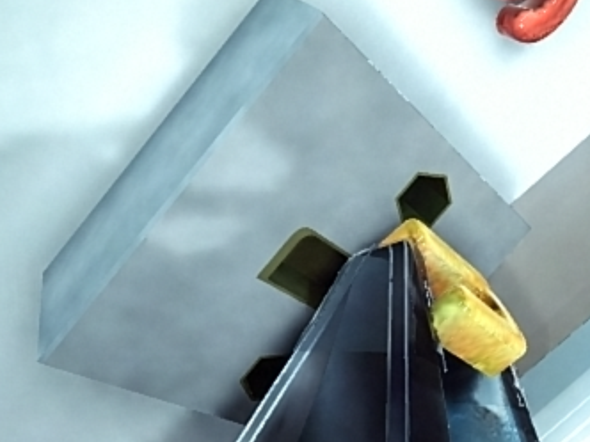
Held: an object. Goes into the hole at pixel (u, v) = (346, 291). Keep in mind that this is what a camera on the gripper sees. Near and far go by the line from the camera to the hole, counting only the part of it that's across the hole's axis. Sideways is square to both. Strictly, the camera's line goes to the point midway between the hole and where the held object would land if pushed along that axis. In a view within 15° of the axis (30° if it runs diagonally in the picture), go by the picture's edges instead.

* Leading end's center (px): x=431, y=257
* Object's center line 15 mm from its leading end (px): x=474, y=320
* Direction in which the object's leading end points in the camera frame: [-0.41, -0.64, 0.65]
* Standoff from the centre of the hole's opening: 6.7 mm
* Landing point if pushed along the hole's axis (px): x=413, y=238
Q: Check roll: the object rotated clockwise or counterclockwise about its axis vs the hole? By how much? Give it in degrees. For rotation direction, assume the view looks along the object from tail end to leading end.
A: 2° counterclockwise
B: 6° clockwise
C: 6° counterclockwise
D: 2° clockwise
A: D
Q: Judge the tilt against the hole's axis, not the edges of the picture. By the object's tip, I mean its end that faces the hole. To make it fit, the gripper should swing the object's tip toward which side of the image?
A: Left
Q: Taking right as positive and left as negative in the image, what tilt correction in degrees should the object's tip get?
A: -7°
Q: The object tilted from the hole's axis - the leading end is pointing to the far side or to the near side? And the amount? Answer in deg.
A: Near side, 7°
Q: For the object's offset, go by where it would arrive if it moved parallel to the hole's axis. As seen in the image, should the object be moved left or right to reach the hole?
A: Left
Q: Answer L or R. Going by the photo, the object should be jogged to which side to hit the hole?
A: L
